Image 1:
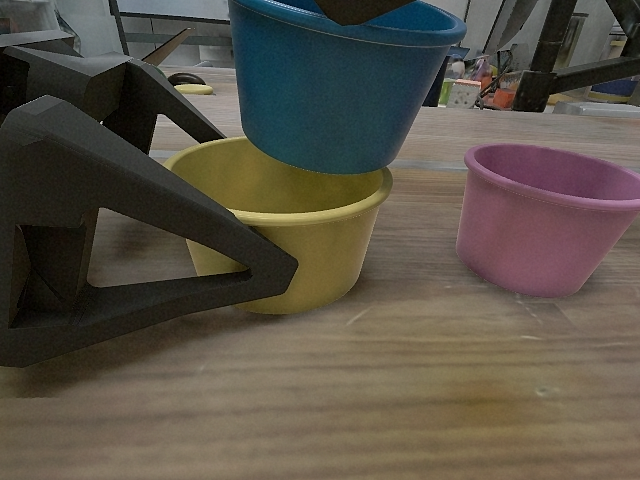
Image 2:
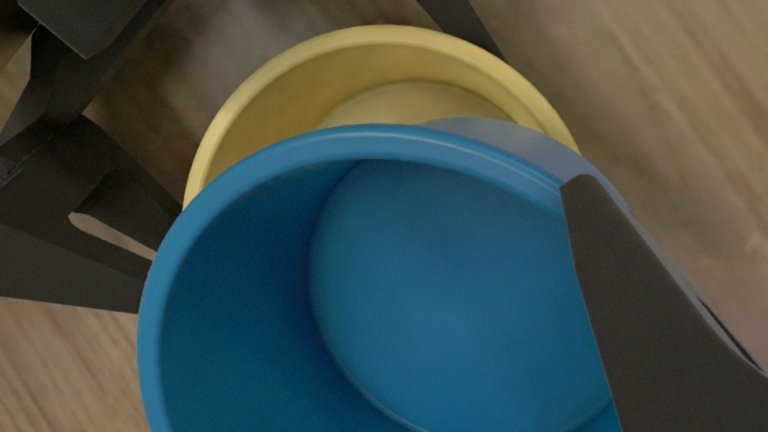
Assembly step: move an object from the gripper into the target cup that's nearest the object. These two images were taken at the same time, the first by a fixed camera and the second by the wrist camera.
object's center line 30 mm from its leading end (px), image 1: (335, 55)
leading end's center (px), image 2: (471, 287)
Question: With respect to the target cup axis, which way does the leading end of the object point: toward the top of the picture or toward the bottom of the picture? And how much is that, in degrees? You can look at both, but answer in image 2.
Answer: up, 11°
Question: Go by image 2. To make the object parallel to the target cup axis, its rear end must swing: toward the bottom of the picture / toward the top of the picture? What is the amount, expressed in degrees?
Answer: up, 11°
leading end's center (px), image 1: (321, 131)
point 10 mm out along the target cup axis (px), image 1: (279, 140)
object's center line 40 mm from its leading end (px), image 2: (411, 394)
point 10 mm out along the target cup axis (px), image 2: (365, 252)
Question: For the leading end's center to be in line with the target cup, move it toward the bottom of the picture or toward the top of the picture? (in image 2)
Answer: up
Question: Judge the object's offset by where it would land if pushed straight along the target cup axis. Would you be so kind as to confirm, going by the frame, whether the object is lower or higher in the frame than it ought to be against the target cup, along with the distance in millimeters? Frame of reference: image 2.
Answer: Lower, 6.0 mm
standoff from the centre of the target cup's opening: 10.7 mm
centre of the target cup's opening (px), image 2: (377, 244)
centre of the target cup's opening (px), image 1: (279, 165)
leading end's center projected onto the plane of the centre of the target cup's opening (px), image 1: (320, 156)
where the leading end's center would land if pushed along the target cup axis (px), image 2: (476, 276)
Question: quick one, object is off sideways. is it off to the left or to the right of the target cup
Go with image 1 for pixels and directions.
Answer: to the right
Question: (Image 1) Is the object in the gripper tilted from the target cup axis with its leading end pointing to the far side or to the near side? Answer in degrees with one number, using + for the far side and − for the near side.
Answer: 12
